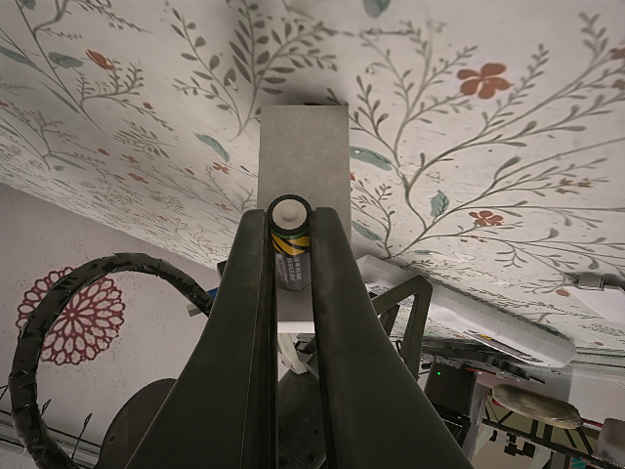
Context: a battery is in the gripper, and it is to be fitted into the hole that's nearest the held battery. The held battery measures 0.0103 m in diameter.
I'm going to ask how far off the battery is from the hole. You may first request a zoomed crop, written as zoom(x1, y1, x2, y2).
zoom(240, 210, 350, 320)
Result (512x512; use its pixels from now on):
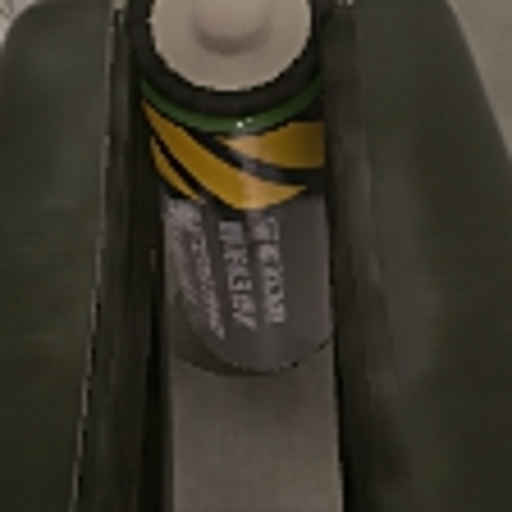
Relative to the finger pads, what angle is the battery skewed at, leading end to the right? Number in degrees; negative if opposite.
+1
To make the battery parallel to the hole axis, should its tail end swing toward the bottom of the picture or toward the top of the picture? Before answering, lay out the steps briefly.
Leading end at (264, 298)
30 mm back along its center line: (243, 127)
If it were straight, that would be at (243, 181)
The difference has a component of 55.4 px toward the top of the picture
At about 18.35 px/mm, that's 55.4 / 18.35 = 3.0 mm
Its tail end leans asin(3.0 / 30) = 6° that way, so its leading end points toward the bottom of the picture
So: down
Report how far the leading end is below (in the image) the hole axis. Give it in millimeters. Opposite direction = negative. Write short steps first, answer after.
Leading end at (264, 298), hole at (246, 263)
Gap along the axis ≈ 1.2 mm
Pushed straight in, it lands at (265, 302)
Its miss has a component of 38.7 px toward the bottom of the picture
Scale that way ≈ 14.48 px/mm
Offset = 38.7 / 14.48 = 2.7 mm
So: +2.7
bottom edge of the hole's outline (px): (244, 377)
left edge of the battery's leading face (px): (186, 298)
